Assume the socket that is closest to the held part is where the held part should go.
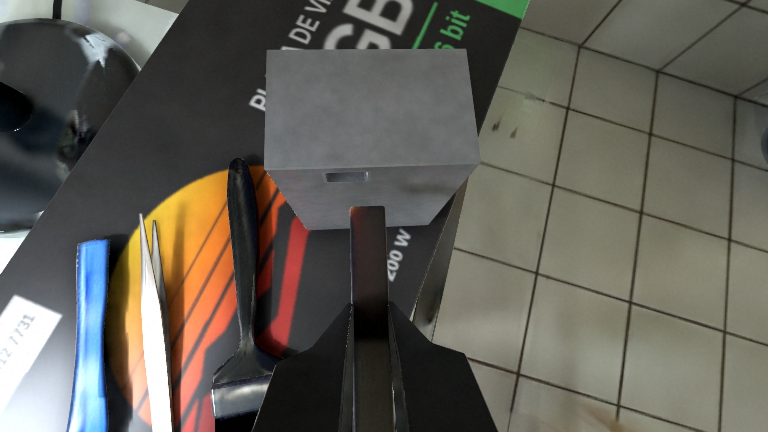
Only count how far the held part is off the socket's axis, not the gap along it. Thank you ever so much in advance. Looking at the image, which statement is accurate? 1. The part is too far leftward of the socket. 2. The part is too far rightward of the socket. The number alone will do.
2
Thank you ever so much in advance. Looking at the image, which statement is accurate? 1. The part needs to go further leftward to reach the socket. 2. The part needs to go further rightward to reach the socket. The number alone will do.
1
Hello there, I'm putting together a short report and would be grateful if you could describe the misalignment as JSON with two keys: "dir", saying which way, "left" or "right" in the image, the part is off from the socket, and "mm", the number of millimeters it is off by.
{"dir": "right", "mm": 5.5}
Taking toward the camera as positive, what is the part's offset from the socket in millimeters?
-4.5 mm
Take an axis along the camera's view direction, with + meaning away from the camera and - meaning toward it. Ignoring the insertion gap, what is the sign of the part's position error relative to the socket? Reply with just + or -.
+
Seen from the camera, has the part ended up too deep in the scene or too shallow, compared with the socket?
Too deep
